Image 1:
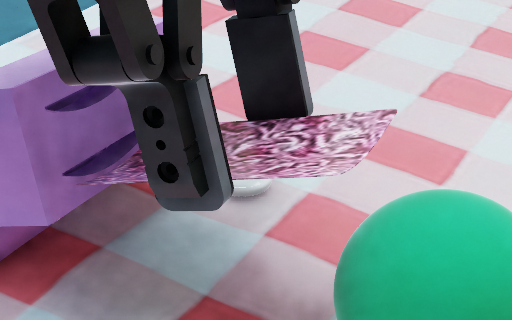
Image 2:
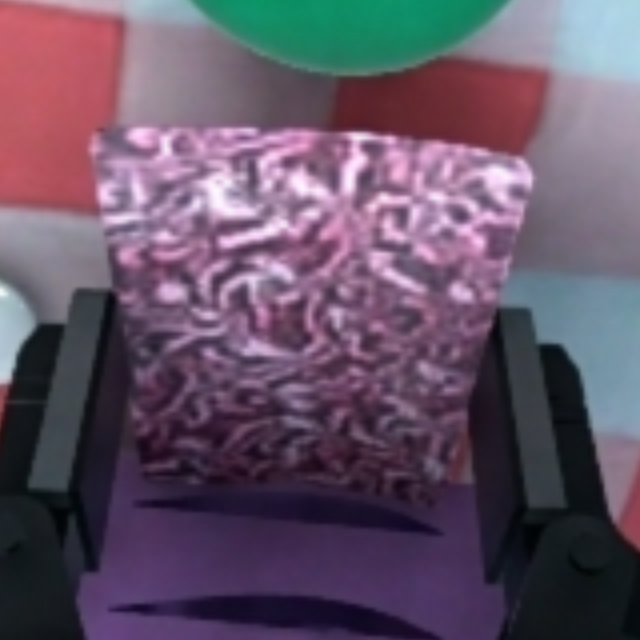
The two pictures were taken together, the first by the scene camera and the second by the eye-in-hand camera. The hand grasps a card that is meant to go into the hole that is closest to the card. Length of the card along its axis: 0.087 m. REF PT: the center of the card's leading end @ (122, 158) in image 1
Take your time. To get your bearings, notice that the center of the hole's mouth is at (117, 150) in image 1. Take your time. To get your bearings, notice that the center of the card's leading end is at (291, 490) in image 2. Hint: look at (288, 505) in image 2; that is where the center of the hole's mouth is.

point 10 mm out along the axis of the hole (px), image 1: (143, 149)
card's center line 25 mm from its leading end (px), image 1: (188, 154)
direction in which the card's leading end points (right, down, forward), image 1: [-0.89, 0.05, 0.46]
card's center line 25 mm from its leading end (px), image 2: (296, 415)
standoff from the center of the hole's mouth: 1.4 mm
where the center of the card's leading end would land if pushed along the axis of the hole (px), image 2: (291, 493)
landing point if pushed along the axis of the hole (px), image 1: (119, 158)
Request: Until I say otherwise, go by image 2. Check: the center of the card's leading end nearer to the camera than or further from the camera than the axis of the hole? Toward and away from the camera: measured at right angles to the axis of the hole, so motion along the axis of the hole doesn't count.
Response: further
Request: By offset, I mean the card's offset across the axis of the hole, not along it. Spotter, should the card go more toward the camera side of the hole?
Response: Yes
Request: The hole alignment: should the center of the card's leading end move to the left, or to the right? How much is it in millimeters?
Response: 0.4 mm left
